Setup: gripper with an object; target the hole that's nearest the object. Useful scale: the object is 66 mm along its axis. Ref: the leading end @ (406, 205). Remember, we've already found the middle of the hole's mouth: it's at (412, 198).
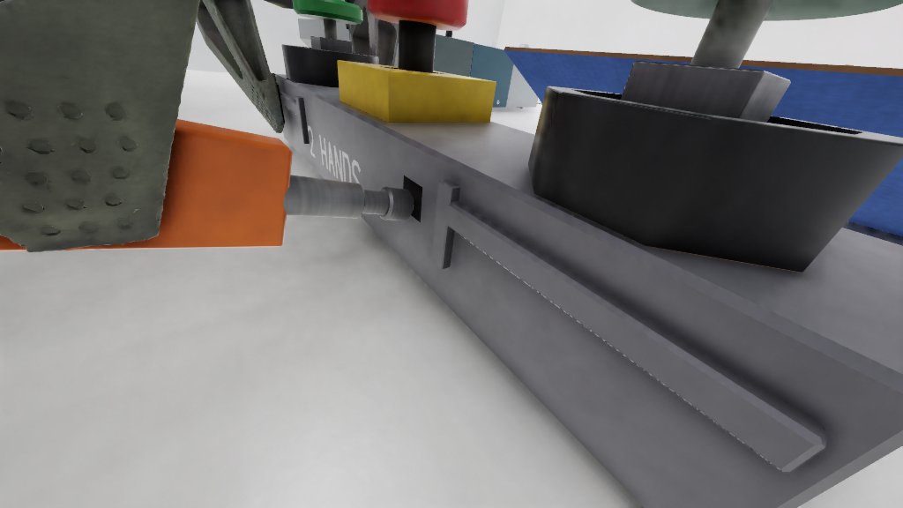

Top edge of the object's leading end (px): (406, 189)
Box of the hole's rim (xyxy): [402, 175, 422, 222]
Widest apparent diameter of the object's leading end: 31 px
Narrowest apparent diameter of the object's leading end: 17 px
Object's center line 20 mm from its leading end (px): (327, 198)
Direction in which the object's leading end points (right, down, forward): [0.75, -0.03, 0.66]
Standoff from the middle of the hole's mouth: 1.4 mm
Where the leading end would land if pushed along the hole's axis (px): (411, 204)
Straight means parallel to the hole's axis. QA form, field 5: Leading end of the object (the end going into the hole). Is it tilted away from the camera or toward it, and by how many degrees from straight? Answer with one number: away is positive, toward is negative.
7.0°
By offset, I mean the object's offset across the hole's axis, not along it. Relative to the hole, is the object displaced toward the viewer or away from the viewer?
Away from the viewer
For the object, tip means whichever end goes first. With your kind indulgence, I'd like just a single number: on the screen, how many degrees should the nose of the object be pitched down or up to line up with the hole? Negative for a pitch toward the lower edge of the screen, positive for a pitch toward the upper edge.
+12.3°
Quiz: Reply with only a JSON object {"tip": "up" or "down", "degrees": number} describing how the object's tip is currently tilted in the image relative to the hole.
{"tip": "down", "degrees": 12.3}
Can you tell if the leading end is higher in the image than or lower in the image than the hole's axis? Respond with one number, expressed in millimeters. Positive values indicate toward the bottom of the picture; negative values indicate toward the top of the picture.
+1.4
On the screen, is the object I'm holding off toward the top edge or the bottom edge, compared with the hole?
bottom
